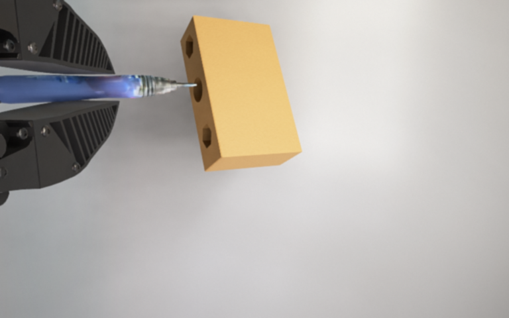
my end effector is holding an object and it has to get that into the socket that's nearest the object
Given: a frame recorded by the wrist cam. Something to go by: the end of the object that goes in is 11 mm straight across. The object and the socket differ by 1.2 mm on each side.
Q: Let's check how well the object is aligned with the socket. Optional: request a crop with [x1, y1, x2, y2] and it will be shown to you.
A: [110, 20, 250, 160]
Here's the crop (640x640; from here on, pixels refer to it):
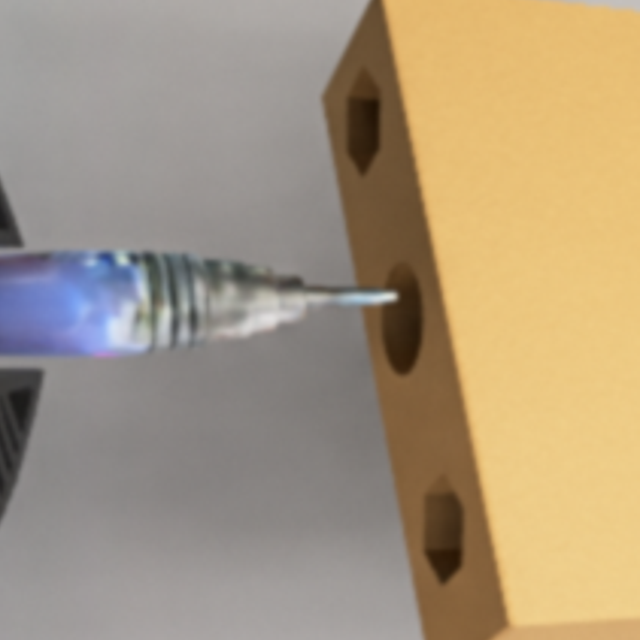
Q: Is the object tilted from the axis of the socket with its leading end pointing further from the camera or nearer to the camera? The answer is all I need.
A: nearer
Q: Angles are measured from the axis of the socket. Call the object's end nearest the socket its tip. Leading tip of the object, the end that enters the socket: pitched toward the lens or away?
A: Toward the lens
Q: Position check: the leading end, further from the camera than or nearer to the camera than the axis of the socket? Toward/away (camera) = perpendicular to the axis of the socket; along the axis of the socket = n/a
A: nearer
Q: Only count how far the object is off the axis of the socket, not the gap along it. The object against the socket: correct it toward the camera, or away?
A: away
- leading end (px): (397, 295)
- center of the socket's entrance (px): (401, 319)
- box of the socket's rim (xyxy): [381, 261, 422, 375]
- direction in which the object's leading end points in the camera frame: [0.91, -0.11, 0.41]
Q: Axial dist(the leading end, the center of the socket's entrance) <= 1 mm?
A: no
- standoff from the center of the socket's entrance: 3.4 mm
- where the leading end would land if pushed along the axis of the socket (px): (424, 296)
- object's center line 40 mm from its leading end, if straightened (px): (30, 283)
